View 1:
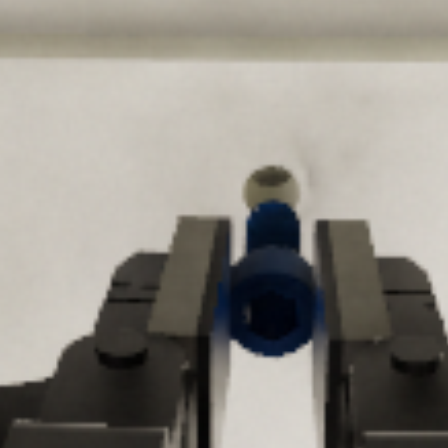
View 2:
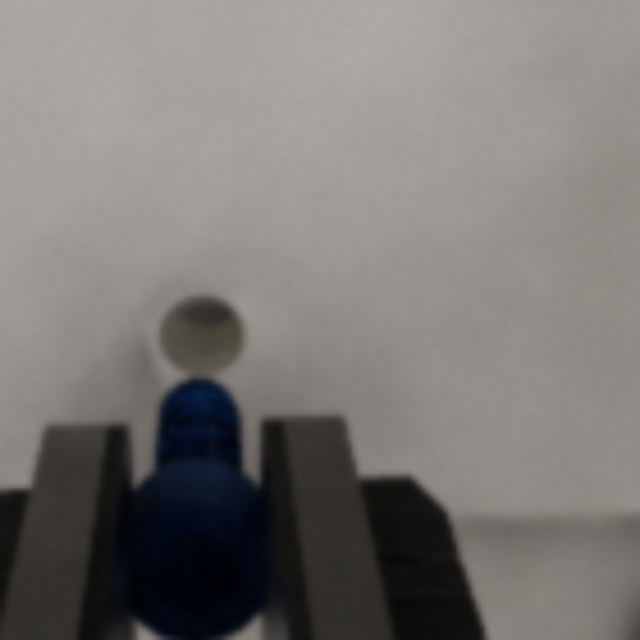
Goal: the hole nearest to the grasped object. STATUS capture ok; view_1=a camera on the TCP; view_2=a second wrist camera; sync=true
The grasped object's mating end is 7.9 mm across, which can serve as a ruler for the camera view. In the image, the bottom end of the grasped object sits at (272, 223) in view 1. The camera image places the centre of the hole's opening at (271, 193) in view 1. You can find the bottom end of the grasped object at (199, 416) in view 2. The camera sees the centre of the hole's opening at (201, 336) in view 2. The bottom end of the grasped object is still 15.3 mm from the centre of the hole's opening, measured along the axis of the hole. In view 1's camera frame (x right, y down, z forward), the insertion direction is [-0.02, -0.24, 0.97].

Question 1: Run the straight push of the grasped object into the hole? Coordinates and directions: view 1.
Not yet. Shift the grasped object 1.6 mm further from the camera. Then slide it straight in.
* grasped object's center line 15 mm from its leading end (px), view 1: (272, 270)
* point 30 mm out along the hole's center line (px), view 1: (275, 279)
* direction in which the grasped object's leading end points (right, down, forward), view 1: [0.00, -0.25, 0.97]
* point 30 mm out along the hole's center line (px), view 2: (193, 475)
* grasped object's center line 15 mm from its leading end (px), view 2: (197, 493)
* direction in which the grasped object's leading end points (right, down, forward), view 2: [-0.05, -0.19, 0.98]
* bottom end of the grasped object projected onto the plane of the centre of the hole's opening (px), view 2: (203, 351)
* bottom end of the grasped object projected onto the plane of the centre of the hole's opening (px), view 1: (271, 183)

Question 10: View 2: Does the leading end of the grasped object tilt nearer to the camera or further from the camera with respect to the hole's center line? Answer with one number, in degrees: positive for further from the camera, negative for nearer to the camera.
0

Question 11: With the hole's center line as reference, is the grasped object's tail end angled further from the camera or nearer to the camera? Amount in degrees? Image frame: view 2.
0°
